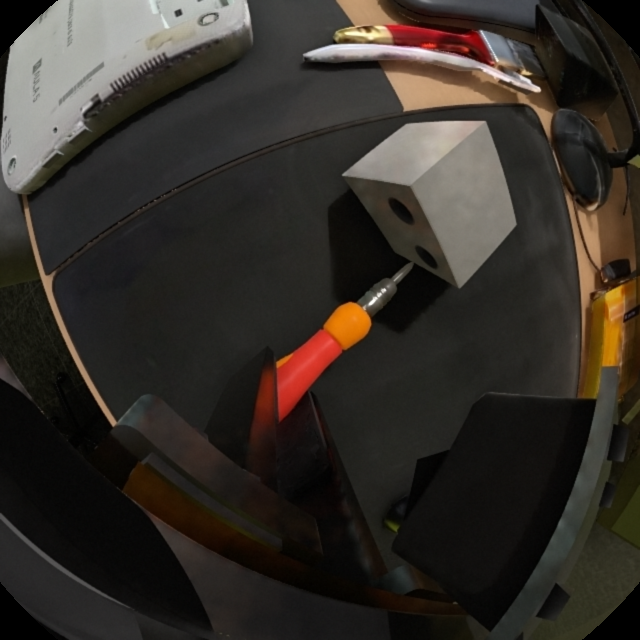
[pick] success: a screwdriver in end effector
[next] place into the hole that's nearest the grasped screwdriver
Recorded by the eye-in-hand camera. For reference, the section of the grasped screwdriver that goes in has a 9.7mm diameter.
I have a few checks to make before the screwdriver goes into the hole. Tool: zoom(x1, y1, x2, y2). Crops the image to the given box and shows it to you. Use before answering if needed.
zoom(360, 210, 460, 310)
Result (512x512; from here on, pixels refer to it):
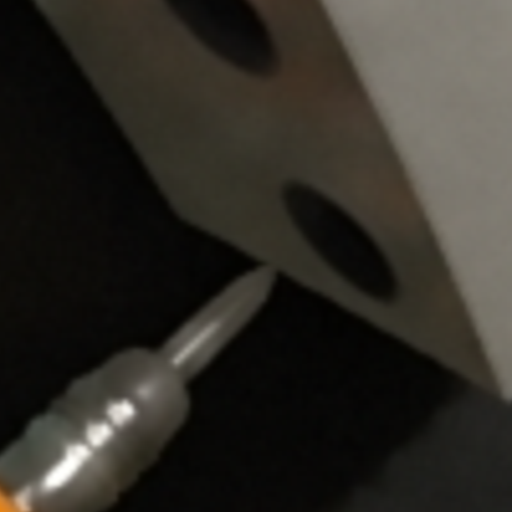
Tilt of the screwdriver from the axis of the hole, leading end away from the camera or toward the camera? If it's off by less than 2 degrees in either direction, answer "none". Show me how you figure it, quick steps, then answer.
If it were straight, the screwdriver would be seen about 73° from end-on
It's seen about 61° from end-on
Its tail end leans 73 - 61 = 12° toward the camera, so its leading end points away from the camera
Answer: away
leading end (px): [273, 268]
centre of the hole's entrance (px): [340, 243]
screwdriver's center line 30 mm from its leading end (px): [50, 484]
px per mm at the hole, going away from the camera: 3.5
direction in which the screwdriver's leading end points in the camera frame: [0.73, -0.67, 0.13]
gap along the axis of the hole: 5.8 mm
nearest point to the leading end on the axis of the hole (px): [298, 285]
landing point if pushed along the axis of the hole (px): [315, 227]
